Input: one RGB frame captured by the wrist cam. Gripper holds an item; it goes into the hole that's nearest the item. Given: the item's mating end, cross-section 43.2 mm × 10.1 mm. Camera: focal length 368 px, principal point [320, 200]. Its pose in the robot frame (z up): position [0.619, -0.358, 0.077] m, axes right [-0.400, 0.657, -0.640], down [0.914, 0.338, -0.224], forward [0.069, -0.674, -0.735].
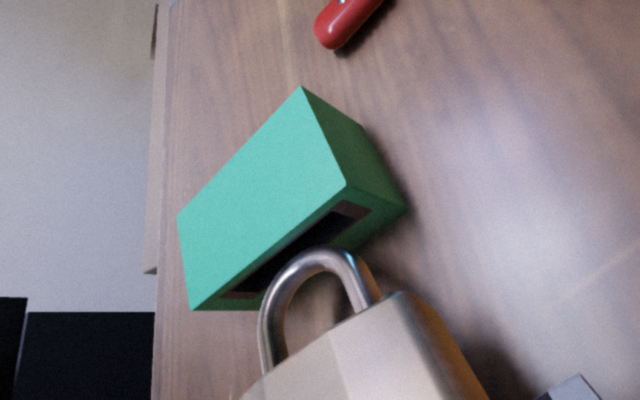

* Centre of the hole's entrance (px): [290, 257]
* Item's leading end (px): [297, 258]
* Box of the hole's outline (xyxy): [230, 210, 357, 292]
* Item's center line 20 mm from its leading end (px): [314, 317]
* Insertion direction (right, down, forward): [-0.32, -0.79, 0.52]
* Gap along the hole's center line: 0.22 cm
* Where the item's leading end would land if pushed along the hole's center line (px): [295, 252]
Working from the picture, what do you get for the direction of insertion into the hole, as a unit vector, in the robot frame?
[-0.56, -0.83, 0.00]
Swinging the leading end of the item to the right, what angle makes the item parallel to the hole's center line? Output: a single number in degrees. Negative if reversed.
-1
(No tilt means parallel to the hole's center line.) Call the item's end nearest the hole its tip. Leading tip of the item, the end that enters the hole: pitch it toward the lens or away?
Toward the lens
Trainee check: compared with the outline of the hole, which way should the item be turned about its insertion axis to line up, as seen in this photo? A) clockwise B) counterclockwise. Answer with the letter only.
B
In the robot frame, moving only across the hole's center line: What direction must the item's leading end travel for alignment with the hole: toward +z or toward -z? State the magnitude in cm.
0.05 cm -z
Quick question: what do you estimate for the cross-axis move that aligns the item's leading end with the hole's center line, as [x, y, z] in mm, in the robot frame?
[2.1, -1.4, -0.5]
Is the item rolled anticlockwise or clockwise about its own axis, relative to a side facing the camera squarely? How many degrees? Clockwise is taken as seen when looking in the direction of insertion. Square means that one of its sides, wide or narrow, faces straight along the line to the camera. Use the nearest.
30° anticlockwise
